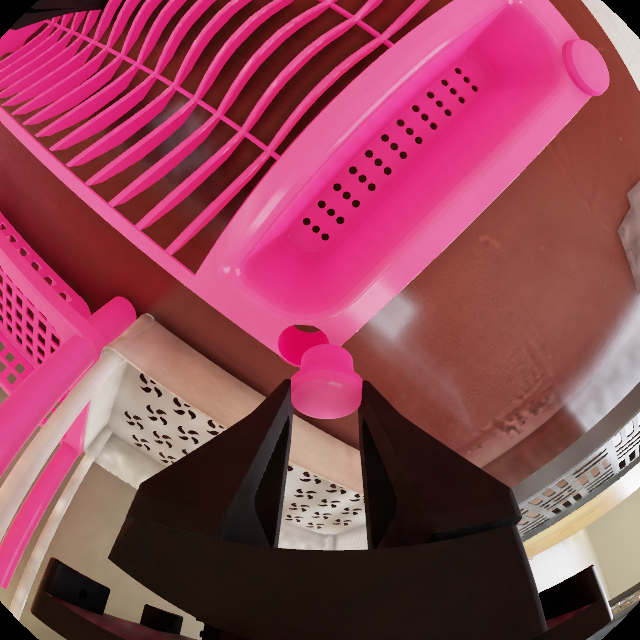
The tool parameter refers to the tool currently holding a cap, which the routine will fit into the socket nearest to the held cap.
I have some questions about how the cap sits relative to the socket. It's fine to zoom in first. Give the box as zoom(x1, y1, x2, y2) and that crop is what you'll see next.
zoom(270, 300, 440, 470)
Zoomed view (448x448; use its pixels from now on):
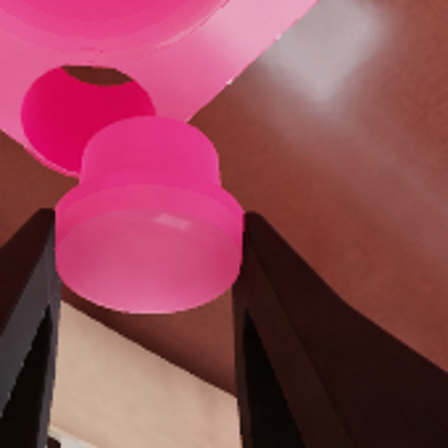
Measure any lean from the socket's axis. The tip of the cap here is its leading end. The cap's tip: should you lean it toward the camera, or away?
away
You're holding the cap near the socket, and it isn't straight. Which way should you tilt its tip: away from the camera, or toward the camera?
away
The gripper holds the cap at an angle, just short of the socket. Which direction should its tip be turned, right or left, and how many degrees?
Right, 2 degrees
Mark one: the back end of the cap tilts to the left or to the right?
right
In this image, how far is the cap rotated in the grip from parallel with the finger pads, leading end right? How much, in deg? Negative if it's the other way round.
0
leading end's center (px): (150, 164)
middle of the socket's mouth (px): (88, 120)
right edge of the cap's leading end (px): (217, 169)
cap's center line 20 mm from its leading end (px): (148, 266)
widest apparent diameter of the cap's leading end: 136 px
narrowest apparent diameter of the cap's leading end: 91 px
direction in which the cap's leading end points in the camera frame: [0.03, -0.64, 0.77]
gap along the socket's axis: 12 mm
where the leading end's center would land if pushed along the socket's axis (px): (152, 124)
